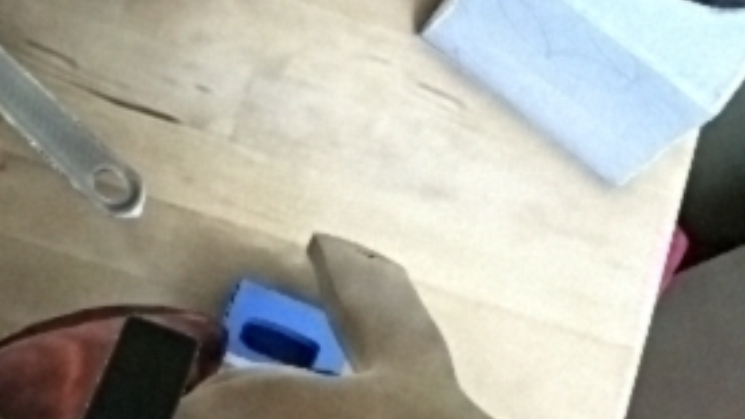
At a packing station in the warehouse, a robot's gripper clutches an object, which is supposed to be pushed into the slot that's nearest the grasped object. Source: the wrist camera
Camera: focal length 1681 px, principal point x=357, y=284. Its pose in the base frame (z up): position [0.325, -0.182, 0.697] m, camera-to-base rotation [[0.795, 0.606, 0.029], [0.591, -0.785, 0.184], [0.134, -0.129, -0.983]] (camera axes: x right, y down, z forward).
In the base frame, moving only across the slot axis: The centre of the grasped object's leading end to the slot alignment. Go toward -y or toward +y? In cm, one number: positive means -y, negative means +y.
0.0

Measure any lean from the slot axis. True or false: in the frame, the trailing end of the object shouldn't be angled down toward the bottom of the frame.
True

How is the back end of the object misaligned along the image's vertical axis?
Tilted down

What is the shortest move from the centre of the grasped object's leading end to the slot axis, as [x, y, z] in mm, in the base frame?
[0.7, 0.1, 0.0]

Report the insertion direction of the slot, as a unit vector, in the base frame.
[0.00, 0.00, -1.00]

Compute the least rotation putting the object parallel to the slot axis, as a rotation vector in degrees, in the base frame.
[-14, -5, 0]

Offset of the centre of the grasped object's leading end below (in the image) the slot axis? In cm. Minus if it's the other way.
0.0

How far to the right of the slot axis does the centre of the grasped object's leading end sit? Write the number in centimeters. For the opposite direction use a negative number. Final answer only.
-0.1

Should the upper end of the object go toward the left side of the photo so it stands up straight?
No

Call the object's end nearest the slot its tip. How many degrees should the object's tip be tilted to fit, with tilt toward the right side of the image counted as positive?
-5°

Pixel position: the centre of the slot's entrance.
x=279, y=343

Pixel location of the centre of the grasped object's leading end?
x=355, y=258

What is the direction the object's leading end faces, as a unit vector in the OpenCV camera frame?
[-0.05, -0.11, 0.99]

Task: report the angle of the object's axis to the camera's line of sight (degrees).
6 degrees

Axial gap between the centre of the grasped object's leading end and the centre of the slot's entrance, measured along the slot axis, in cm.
Can't tell exactly from nearly end-on: probably 21.9 to 28.6 cm. A side view would help.

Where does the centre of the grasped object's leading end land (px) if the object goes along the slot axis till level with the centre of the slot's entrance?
x=278, y=342
